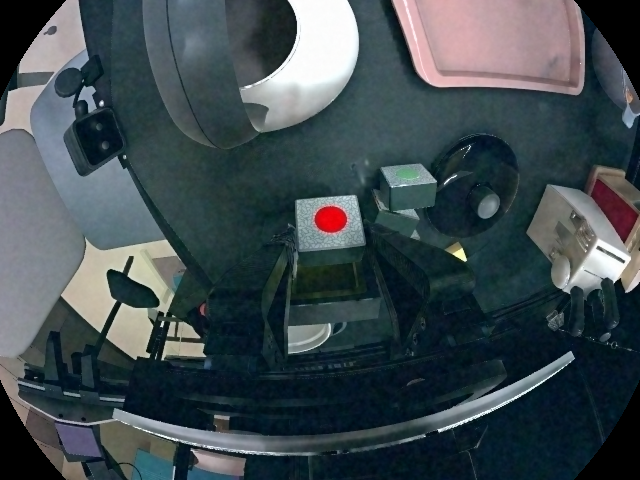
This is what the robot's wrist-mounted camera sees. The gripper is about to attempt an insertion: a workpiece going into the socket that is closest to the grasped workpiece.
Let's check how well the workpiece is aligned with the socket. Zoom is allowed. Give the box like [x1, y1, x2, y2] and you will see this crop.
[270, 180, 400, 310]
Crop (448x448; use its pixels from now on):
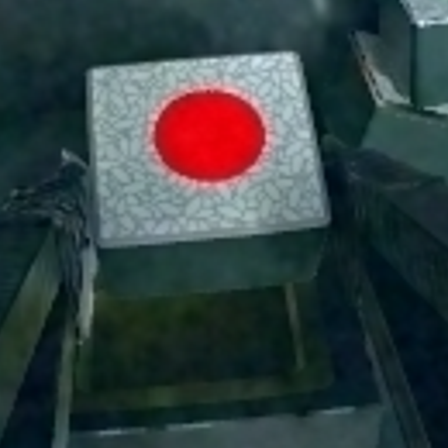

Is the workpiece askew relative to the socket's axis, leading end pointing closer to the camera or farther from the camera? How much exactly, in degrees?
Farther, 19 degrees

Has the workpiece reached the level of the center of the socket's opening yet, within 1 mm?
No
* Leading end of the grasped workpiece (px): (202, 206)
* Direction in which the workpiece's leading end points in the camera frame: [0.01, 0.53, 0.85]
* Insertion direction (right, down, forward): [0.09, 0.77, 0.63]
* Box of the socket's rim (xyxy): [75, 224, 311, 393]

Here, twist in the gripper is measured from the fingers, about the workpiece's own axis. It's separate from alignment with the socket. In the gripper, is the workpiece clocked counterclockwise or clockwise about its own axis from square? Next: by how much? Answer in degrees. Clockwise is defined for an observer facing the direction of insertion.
Counterclockwise, 1 degree
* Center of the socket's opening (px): (187, 302)
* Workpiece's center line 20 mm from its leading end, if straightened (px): (193, 116)

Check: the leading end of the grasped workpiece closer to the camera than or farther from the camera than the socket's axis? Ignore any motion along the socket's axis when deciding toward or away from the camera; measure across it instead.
Farther

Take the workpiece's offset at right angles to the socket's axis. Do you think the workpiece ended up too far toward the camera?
No

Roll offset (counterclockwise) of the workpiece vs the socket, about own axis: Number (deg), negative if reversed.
2

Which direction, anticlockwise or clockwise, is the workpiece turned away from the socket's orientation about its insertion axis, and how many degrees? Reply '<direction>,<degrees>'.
anticlockwise,2

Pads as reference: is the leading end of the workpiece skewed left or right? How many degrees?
0 degrees
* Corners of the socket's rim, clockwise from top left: (84, 243), (281, 224), (311, 372), (75, 393)

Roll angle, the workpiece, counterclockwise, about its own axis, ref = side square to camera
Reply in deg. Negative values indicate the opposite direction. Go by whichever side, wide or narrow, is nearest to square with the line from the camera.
8
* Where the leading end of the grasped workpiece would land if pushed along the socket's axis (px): (206, 259)
